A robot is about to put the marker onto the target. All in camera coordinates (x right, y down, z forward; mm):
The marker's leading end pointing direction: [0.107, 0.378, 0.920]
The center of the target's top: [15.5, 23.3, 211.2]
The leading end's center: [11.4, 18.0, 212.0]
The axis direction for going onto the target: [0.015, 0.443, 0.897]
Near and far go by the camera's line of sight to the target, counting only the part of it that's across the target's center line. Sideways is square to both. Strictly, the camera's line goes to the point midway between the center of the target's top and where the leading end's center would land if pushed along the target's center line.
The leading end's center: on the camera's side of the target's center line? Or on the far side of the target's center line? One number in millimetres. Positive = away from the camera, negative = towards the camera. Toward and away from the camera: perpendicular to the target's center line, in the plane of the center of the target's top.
+4.5
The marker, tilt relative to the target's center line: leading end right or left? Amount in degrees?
right, 4.7 degrees
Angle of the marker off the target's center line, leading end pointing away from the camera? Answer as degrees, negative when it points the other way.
+4.6
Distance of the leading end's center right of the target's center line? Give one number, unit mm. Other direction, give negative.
-4.7
